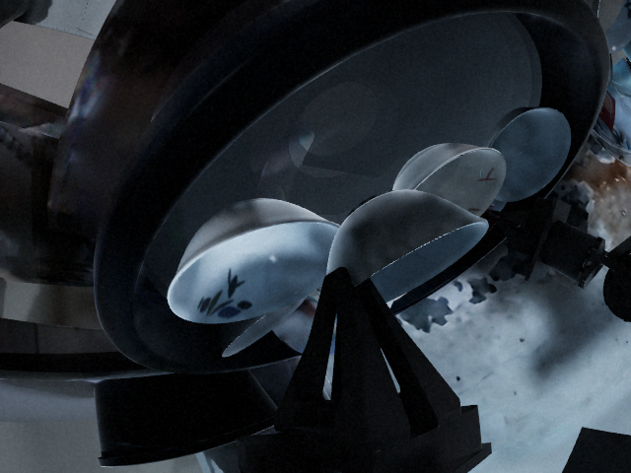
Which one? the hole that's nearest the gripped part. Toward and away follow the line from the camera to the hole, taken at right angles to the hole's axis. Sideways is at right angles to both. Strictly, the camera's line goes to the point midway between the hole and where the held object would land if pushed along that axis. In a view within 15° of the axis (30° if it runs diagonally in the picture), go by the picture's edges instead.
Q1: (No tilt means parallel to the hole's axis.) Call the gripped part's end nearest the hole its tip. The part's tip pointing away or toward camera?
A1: toward
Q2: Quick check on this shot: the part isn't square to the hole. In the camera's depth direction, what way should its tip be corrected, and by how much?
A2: Away from the camera, 1.5°
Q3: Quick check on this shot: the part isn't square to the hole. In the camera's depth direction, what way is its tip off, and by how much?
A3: Toward the camera, 1.5°
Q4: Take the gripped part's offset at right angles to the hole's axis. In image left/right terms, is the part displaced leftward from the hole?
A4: Yes
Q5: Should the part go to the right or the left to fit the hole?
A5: It should go to the right.
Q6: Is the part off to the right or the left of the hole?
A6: It's off to the left.
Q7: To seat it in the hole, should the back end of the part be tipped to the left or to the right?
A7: right
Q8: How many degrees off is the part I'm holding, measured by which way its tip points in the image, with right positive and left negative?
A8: 2.4°
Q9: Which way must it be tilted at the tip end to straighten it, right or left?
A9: left
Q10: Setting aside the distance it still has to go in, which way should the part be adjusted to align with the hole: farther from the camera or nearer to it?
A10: Nearer
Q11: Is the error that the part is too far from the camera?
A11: Yes
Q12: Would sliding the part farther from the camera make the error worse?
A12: Yes
